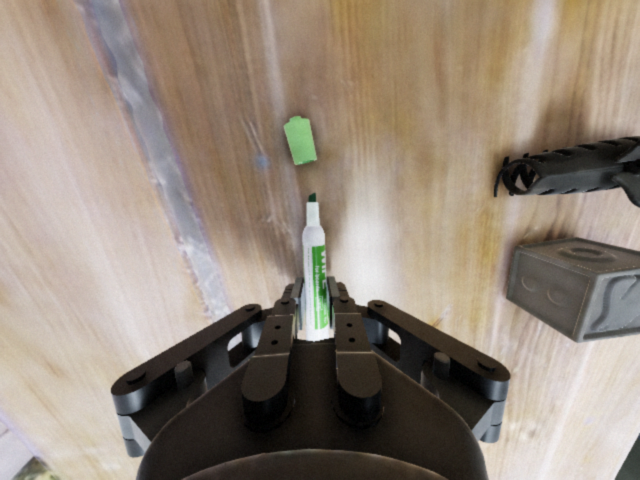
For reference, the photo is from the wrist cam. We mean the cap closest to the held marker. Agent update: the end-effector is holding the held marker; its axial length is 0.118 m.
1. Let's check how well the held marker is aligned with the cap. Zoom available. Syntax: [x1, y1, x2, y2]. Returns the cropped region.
[240, 130, 360, 250]
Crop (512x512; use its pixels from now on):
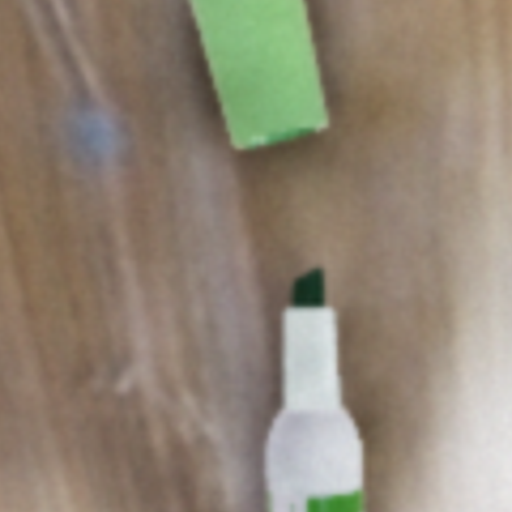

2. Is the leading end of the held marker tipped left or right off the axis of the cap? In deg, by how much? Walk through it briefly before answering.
Leading end at (312, 266)
30 mm back along its center line: (319, 449)
If it were straight, that would be at (355, 440)
The difference has a component of 37.4 px left
At about 5.86 px/mm, that's 37.4 / 5.86 = 6.4 mm
Its back end leans asin(6.4 / 30) = 12° that way, so its leading end points right
=> 12 degrees right
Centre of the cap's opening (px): (281, 136)
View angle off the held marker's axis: 88 degrees
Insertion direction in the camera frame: [-0.24, -0.92, -0.30]
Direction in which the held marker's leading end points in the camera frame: [-0.03, -0.98, -0.20]
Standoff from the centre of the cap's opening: 20.6 mm
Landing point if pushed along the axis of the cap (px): (279, 133)
